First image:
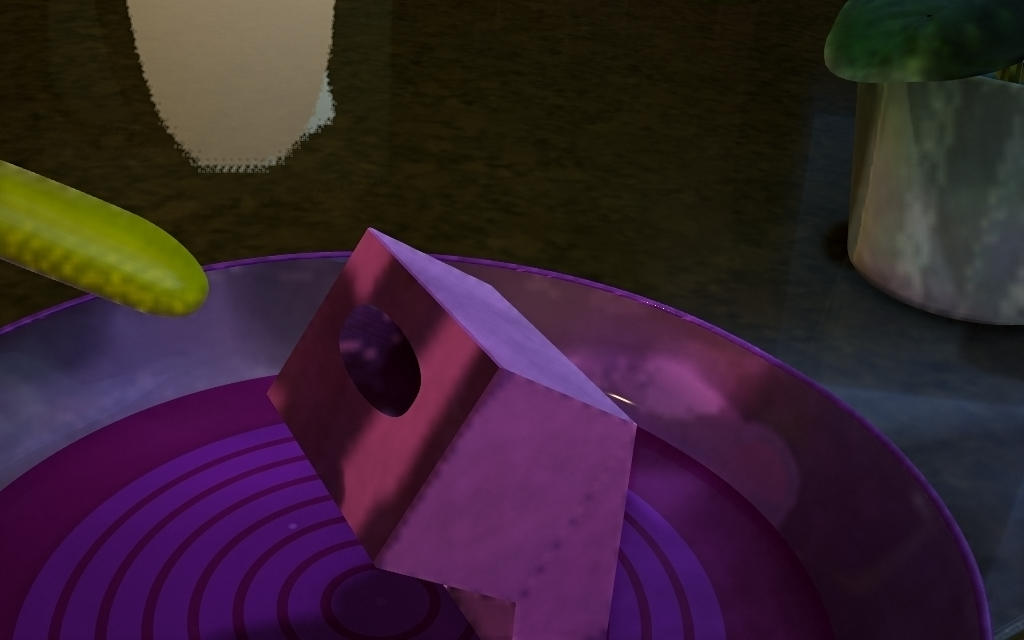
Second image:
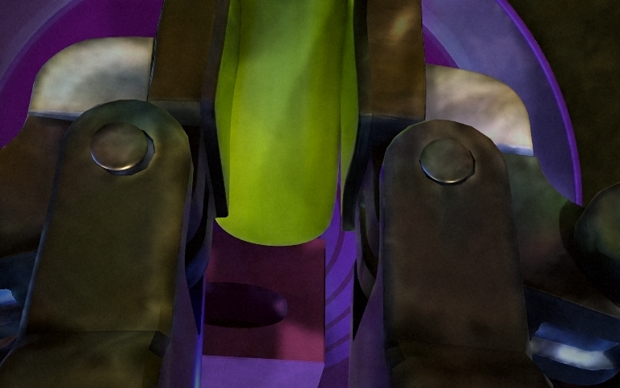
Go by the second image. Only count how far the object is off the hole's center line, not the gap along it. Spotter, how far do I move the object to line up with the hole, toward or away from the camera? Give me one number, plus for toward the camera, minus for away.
+1.9 mm

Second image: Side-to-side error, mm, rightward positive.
7.2 mm

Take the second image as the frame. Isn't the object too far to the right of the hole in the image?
Yes

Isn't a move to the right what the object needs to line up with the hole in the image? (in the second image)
No
